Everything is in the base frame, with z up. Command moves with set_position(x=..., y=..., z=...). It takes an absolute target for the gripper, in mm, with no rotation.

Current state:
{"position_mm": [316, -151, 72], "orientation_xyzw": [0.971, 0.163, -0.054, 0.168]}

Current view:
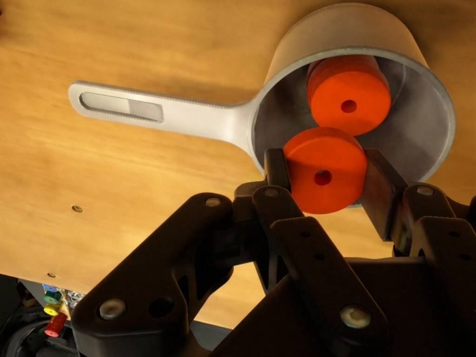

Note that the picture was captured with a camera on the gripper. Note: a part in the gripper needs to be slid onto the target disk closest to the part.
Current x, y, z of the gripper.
[316, -151, 72]
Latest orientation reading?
[0.971, 0.163, -0.054, 0.168]
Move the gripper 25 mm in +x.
set_position(x=341, y=-151, z=72)
